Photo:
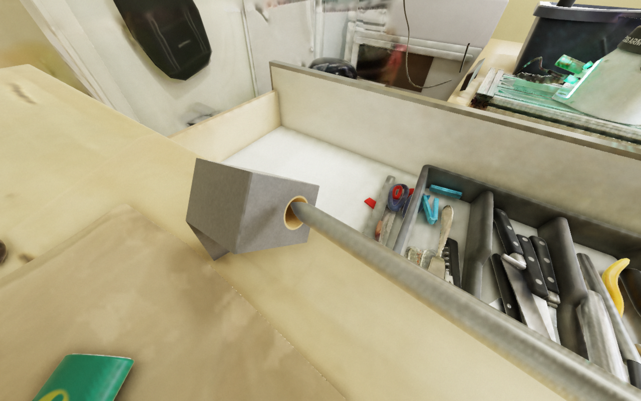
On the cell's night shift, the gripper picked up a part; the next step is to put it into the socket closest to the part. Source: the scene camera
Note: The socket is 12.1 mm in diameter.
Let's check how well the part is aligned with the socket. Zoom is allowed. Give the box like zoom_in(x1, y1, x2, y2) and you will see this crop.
zoom_in(190, 110, 340, 260)
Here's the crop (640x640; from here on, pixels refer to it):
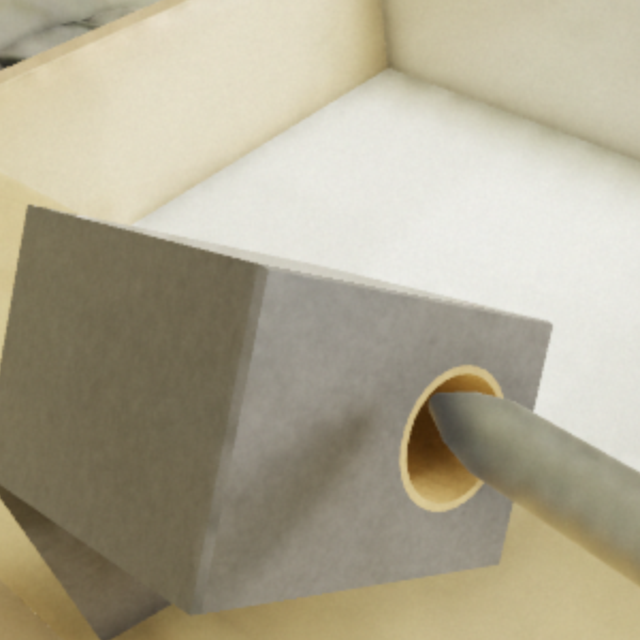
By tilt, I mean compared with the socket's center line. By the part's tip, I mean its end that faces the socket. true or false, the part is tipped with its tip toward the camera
false
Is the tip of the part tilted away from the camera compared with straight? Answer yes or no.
yes
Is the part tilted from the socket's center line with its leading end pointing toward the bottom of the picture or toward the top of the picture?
Up
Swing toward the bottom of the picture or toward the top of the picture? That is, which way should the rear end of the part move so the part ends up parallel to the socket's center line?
Up
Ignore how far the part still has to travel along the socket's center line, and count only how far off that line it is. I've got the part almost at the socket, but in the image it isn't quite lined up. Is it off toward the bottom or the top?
top
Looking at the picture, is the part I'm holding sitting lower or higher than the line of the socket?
higher
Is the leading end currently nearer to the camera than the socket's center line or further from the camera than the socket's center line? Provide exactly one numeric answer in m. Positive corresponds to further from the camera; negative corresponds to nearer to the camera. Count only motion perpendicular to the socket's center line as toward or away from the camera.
-0.0095
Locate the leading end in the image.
[435, 402]
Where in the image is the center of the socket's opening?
[456, 439]
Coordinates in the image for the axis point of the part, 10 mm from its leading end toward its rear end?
[517, 451]
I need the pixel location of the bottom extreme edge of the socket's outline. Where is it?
[432, 502]
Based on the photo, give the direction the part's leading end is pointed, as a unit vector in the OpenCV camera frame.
[-0.68, -0.35, 0.65]
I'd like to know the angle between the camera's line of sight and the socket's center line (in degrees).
50
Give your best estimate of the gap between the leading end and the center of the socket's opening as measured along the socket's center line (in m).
0.0047
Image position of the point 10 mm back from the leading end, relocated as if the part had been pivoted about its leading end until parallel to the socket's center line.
[532, 435]
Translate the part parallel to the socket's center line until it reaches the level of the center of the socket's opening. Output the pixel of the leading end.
[395, 388]
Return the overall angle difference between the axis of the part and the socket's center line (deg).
10
